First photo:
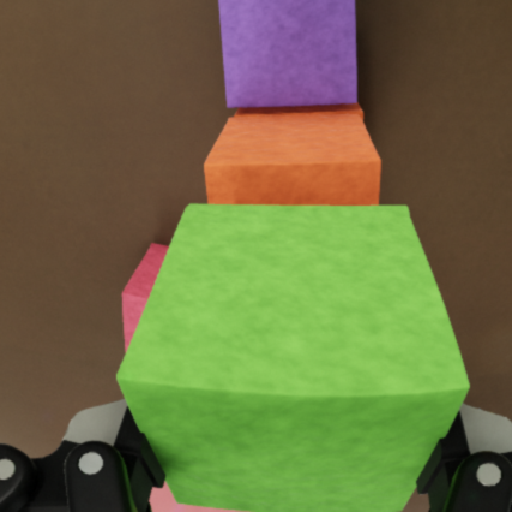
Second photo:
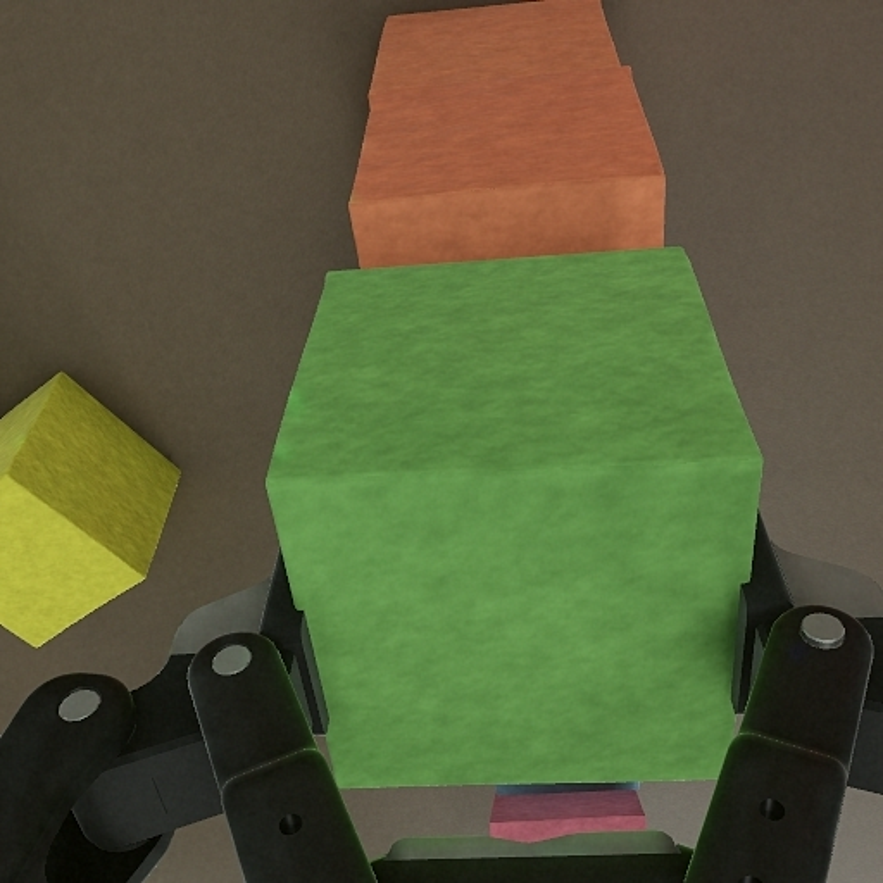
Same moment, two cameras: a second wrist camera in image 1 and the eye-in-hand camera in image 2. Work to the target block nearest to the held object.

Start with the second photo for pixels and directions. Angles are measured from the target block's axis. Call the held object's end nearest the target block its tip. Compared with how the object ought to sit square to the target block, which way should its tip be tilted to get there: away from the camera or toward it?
Toward it
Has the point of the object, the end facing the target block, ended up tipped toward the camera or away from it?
Away from it
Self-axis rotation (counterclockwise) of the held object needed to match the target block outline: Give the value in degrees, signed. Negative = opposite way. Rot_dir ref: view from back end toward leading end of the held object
1
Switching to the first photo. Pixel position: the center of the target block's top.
(294, 241)
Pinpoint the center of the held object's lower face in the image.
(297, 288)
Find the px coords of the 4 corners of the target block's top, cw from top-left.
(201, 164), (382, 159), (371, 304), (219, 306)
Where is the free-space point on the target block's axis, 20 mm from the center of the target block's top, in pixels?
(293, 272)
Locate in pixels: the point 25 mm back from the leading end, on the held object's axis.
(295, 348)
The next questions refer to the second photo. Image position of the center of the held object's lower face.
(511, 406)
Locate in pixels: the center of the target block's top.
(515, 322)
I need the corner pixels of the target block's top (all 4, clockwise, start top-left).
(344, 200), (667, 170), (661, 427), (392, 445)
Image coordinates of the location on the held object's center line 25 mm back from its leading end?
(515, 487)
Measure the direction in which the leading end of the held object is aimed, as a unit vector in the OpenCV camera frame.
[0.03, -0.58, 0.82]
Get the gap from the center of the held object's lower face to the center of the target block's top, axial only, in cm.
2.91
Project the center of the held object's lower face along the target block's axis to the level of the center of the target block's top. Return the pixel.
(509, 322)
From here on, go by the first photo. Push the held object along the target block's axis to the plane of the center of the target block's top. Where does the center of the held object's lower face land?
(297, 241)
